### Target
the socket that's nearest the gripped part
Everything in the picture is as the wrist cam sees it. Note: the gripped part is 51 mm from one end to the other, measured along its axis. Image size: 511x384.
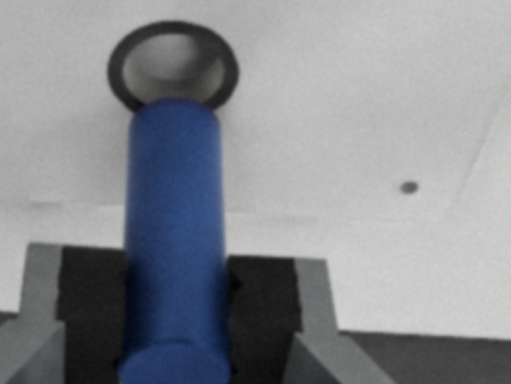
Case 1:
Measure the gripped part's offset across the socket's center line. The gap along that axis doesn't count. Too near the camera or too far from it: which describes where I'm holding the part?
Too far from it.
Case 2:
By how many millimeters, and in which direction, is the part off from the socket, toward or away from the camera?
9.9 mm away from the camera
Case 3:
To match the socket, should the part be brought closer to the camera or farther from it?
Closer
